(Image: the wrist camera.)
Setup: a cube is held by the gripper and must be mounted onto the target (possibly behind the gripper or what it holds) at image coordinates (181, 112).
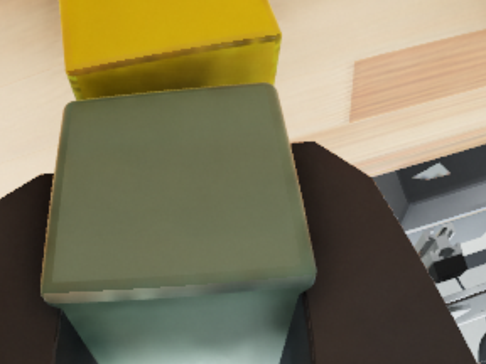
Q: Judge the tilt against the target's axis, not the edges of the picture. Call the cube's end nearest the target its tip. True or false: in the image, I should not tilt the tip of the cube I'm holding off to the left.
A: False
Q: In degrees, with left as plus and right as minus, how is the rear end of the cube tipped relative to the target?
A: +7°
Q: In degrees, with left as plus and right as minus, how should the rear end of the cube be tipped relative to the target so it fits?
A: -7°
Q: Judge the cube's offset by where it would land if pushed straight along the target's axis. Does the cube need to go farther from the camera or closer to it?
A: Closer to the camera, by 2 mm.
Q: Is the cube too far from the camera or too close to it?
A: Too far from the camera, by 2 mm.
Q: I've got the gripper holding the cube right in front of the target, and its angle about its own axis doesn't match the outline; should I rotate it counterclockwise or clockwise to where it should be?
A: Rotate it 2° clockwise.
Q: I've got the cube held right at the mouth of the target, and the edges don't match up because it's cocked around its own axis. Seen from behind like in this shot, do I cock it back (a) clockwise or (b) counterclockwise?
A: a
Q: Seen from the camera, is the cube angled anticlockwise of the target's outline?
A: Yes
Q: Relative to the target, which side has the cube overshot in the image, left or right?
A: Left
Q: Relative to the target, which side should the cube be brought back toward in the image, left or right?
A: Right
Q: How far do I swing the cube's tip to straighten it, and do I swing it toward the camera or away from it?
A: 13°, toward the camera
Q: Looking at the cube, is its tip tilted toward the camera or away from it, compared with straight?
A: away
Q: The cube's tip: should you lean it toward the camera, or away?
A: toward
